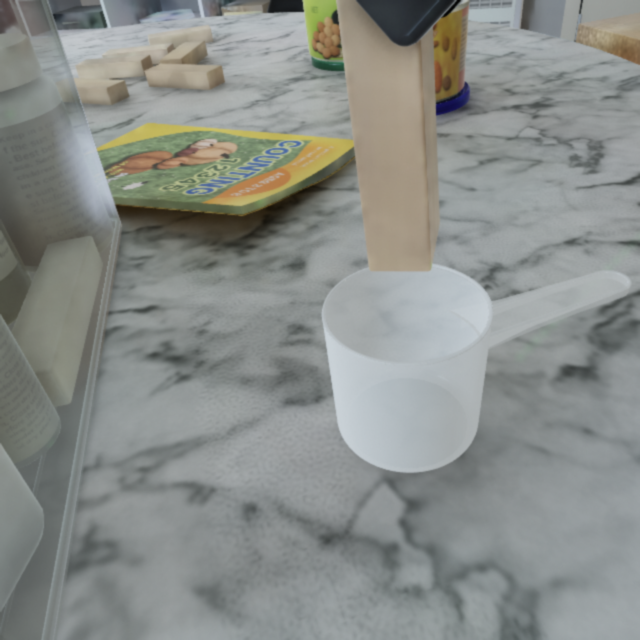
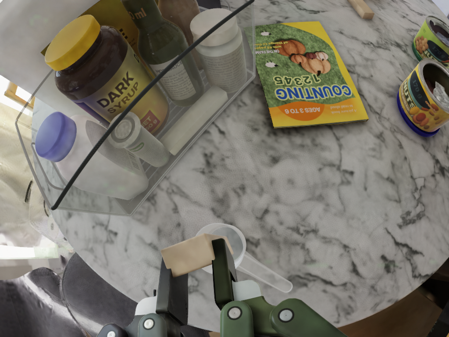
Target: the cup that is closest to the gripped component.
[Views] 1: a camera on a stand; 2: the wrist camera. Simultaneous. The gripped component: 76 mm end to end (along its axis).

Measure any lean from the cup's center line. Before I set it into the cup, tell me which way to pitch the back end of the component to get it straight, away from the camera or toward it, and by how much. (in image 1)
Toward the camera by 1.9°

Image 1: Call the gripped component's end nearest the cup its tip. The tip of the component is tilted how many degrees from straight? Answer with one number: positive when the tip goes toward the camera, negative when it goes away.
+1.9°

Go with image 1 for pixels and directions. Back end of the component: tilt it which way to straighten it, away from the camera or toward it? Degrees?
Toward the camera, 1.9°

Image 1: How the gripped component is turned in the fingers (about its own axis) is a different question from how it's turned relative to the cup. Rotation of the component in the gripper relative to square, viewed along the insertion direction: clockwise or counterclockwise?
Counterclockwise

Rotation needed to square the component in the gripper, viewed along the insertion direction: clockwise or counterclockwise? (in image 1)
Clockwise

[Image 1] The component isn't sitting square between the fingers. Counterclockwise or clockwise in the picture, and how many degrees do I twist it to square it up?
Clockwise, 8.4°

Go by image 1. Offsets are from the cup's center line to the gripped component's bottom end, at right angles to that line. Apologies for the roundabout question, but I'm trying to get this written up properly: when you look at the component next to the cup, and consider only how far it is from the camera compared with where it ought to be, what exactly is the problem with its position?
It's too far from the camera

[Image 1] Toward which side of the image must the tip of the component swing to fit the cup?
Left
